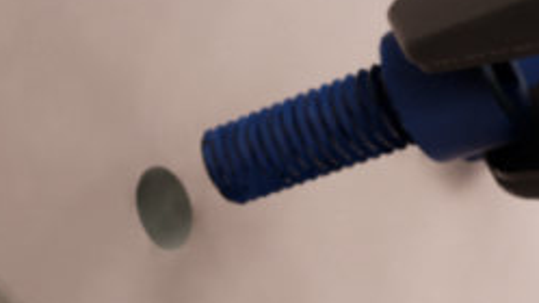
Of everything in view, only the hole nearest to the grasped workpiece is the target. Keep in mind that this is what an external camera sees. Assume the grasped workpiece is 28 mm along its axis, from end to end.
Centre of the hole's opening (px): [165, 208]
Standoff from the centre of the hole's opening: 8.8 mm
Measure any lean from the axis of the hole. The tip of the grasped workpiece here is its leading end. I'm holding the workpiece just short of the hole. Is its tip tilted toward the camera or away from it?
Toward the camera.
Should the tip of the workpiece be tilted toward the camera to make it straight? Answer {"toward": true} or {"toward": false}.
{"toward": false}
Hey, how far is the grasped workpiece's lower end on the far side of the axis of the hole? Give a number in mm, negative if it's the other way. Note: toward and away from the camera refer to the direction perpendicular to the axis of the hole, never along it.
-0.6
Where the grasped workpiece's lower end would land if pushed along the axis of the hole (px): [155, 185]
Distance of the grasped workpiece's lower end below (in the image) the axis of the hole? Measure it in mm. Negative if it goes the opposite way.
-2.6
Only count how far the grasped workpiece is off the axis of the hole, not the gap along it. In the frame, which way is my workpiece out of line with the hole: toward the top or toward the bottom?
top
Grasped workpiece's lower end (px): [222, 167]
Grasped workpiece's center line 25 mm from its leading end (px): [465, 80]
